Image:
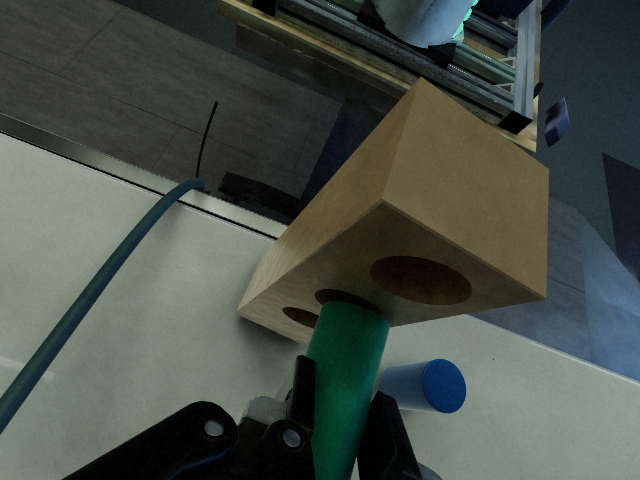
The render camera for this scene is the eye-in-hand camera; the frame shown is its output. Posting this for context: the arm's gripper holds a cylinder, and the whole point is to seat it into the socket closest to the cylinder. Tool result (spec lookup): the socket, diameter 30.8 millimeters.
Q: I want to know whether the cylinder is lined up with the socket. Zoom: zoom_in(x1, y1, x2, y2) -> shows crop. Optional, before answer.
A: zoom_in(230, 260, 450, 480)
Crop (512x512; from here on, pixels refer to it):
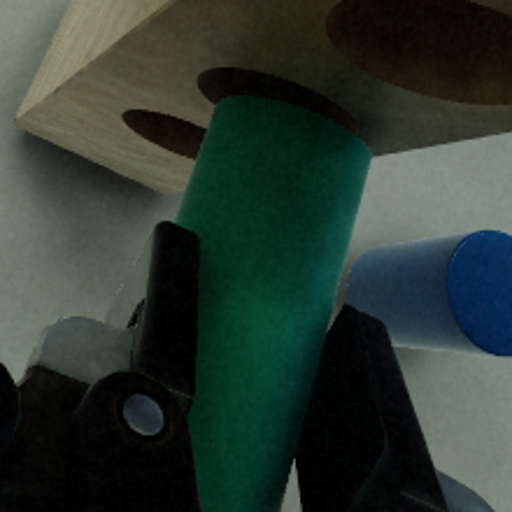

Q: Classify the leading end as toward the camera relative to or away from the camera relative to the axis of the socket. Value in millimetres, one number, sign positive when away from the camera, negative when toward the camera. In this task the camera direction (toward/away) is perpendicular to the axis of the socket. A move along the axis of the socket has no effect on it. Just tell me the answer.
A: 2

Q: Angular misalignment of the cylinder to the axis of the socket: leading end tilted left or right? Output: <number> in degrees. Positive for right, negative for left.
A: 0
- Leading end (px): (292, 131)
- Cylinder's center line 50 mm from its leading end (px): (198, 430)
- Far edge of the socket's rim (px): (268, 132)
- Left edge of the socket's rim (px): (196, 81)
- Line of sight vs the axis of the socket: 71 degrees
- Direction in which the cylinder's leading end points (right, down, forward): [0.34, -0.82, 0.46]
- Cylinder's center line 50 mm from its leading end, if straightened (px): (201, 432)
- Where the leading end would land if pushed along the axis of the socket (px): (296, 117)
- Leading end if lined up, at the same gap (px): (271, 120)
